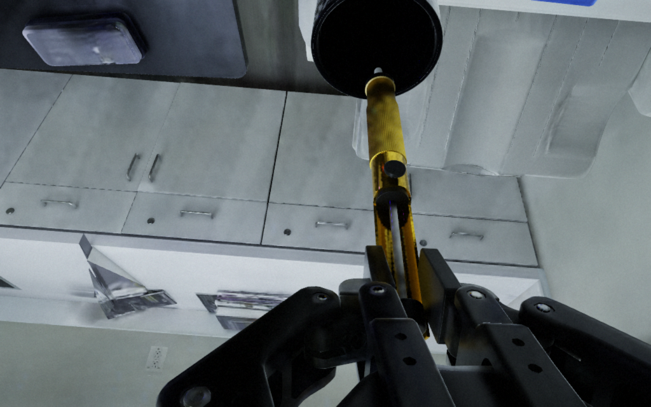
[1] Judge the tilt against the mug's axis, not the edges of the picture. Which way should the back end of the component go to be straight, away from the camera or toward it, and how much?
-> Away from the camera, 8 degrees.
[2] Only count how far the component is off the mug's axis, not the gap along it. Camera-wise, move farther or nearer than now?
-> Nearer
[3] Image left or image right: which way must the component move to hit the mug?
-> Image left
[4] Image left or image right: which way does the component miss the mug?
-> Image right
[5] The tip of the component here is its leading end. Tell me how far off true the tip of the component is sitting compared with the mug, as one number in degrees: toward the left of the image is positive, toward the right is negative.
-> 3°
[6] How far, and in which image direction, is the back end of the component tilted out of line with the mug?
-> 3° to the right
